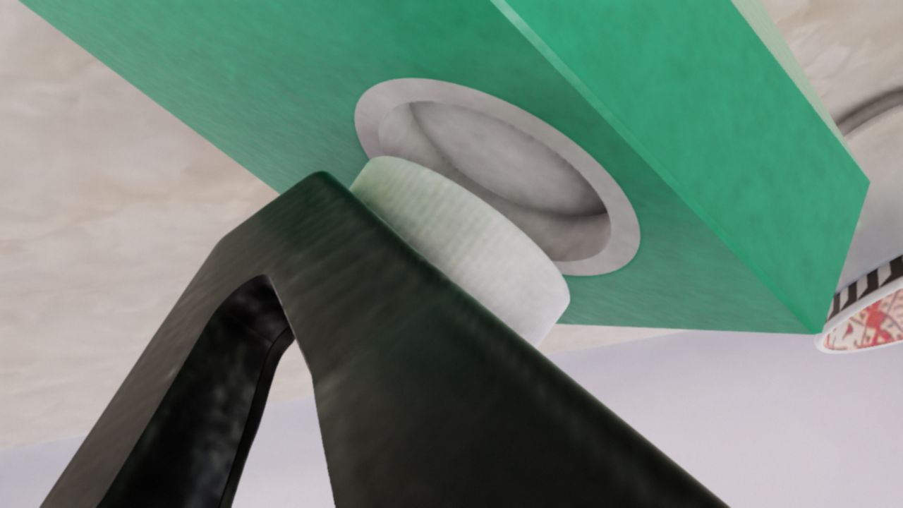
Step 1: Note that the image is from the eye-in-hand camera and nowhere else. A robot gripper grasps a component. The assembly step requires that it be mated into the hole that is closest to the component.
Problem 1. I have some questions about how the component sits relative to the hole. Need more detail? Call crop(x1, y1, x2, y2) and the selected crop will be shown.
crop(290, 10, 720, 440)
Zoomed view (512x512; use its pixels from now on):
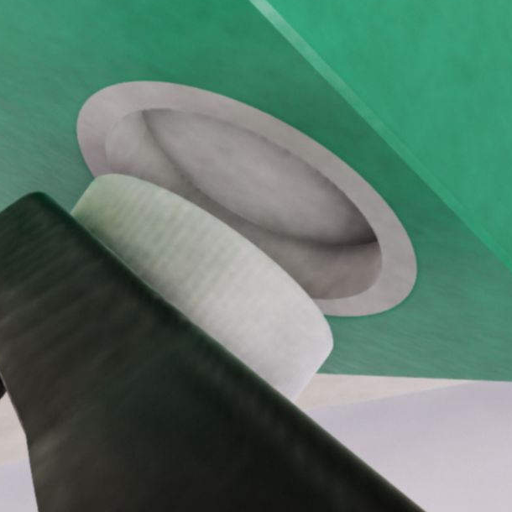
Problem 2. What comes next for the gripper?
Tilt the component's back end 7 degrees right and 6 degrees closer to the camera, pivoting on its leading end. Then slide it straight in.
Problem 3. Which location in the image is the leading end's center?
[210, 268]
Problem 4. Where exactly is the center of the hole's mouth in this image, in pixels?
[238, 213]
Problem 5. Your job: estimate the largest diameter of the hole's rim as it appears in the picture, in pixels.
306
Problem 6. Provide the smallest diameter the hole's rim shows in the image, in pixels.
137
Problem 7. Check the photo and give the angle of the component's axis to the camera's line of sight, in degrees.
74
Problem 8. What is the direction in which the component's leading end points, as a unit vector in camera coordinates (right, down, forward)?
[0.57, -0.79, 0.23]
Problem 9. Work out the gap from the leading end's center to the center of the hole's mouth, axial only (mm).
6.4
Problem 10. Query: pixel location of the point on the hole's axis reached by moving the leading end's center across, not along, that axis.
[207, 269]
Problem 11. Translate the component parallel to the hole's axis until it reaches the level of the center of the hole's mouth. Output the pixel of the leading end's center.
[241, 212]
